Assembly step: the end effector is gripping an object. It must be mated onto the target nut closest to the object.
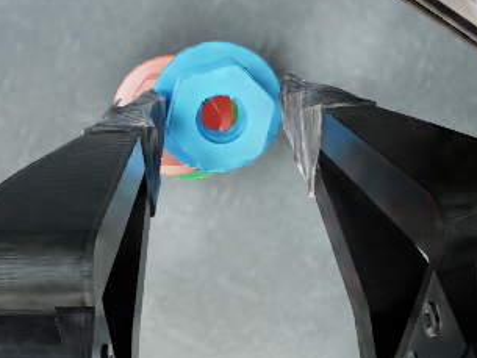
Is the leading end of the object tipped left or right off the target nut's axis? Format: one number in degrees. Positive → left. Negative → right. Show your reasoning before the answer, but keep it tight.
Leading end at (216, 106)
10 mm back along its center line: (220, 116)
If it were straight, that would be at (219, 113)
The difference has a component of 1.2 px right
At about 4.12 px/mm, that's 1.2 / 4.12 = 0.3 mm
Its rear end leans asin(0.3 / 10) = 2° that way, so its leading end points left
=> 2

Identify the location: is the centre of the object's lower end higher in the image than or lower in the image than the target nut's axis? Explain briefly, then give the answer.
Leading end at (216, 106), target nut at (172, 122)
Gap along the axis ≈ 4.1 mm
Pushed straight on, it lands at (215, 104)
Its miss has a component of 18.3 px toward the top of the picture
Scale that way ≈ 3.71 px/mm
Offset = 18.3 / 3.71 = 4.9 mm
=> Higher

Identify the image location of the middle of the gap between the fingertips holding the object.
(218, 96)

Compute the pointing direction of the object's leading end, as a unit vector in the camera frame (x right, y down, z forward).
[-0.01, -0.16, 0.99]

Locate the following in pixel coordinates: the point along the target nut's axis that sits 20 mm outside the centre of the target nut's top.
(171, 138)

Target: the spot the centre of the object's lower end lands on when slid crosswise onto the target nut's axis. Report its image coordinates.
(171, 125)
